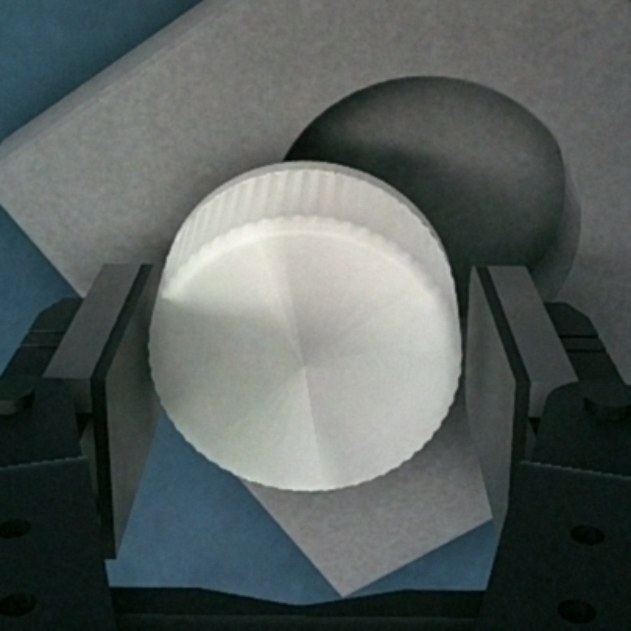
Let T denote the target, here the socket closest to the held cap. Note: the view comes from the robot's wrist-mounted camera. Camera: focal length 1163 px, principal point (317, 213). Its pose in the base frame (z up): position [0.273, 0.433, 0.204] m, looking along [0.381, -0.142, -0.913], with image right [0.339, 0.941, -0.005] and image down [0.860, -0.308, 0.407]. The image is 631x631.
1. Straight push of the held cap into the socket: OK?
Not yet. Shift the held cap 16.8 mm to the right and 7.9 mm nearer to the camera. Then push it straight in.

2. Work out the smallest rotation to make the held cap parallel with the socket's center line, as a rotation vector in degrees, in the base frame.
[0, 1, 0]

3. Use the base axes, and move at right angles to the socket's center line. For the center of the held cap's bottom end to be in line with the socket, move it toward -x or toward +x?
-x

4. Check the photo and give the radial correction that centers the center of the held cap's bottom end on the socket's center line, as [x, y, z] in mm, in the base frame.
[-3.2, 18.3, 0.0]

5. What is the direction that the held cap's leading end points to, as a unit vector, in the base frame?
[0.01, 0.01, -1.00]
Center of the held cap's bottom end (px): (309, 296)
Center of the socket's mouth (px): (423, 228)
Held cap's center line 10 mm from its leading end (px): (307, 331)
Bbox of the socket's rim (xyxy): [267, 75, 581, 364]
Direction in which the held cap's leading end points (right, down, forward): [0.02, -0.40, 0.92]
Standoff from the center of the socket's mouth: 3.1 mm
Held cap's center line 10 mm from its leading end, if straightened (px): (308, 331)
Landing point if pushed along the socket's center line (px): (309, 286)
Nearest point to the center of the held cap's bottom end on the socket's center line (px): (425, 237)
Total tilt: 0.8°
